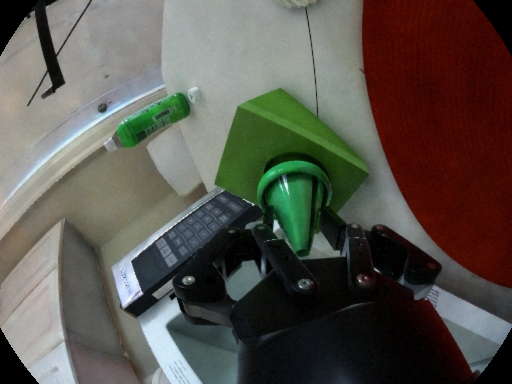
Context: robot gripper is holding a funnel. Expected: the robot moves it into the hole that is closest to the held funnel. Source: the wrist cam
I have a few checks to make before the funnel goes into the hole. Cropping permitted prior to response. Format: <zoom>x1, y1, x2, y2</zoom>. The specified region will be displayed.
<zoom>200, 90, 380, 270</zoom>
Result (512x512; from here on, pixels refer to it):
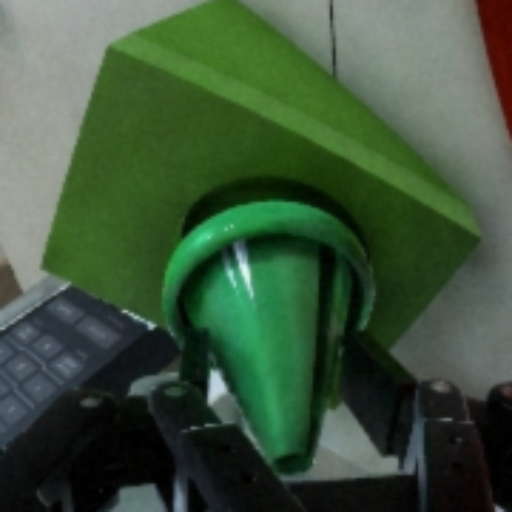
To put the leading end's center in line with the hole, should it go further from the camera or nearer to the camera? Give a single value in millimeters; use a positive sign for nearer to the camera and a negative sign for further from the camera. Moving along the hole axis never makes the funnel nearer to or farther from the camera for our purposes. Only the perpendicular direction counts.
1.5
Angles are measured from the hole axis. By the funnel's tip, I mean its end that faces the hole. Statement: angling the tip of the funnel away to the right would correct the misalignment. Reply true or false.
true
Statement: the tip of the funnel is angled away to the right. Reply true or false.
false
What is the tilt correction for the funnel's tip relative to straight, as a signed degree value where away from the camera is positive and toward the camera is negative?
+2°
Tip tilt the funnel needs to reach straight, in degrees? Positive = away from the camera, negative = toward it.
+2°
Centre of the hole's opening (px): (270, 268)
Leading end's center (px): (267, 289)
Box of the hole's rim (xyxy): [173, 176, 370, 345]
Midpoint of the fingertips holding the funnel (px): (274, 355)
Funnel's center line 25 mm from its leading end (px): (275, 342)
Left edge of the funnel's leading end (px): (164, 281)
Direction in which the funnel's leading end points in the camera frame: [0.04, -0.64, 0.76]
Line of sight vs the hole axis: 34 degrees
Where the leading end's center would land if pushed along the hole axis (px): (271, 272)
